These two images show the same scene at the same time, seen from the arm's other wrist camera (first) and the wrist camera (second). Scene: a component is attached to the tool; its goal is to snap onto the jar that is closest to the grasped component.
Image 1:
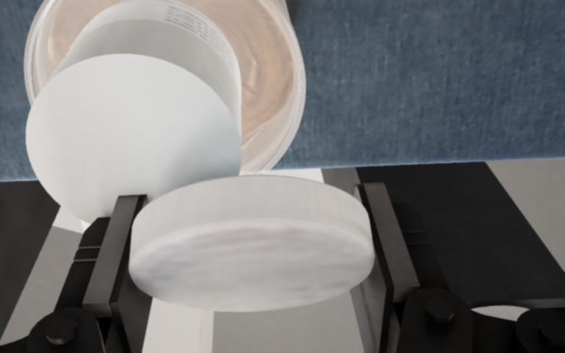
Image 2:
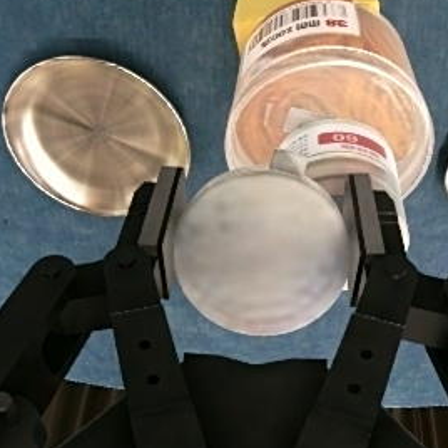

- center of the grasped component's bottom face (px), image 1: (252,232)
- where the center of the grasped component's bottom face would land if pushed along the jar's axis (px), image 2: (264,215)
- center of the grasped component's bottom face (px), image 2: (262,247)
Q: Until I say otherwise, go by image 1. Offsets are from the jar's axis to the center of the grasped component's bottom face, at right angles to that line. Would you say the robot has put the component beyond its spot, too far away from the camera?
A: Yes
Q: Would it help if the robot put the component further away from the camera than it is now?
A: No
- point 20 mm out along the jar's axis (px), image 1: (121,205)
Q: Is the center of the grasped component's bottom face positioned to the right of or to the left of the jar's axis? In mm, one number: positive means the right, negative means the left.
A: +27.7
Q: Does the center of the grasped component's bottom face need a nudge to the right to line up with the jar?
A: no
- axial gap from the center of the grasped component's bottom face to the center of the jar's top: 14.0 mm
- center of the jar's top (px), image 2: (338,247)
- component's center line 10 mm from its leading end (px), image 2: (261,258)
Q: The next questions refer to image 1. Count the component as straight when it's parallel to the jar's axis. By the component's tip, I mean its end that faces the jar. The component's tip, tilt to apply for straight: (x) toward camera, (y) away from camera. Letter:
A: y
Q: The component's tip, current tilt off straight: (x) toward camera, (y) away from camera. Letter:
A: x
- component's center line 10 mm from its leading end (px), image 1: (253,275)
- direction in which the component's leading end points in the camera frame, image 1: [-0.06, -0.86, 0.50]
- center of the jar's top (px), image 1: (136,154)
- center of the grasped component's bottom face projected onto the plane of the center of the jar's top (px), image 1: (251,196)
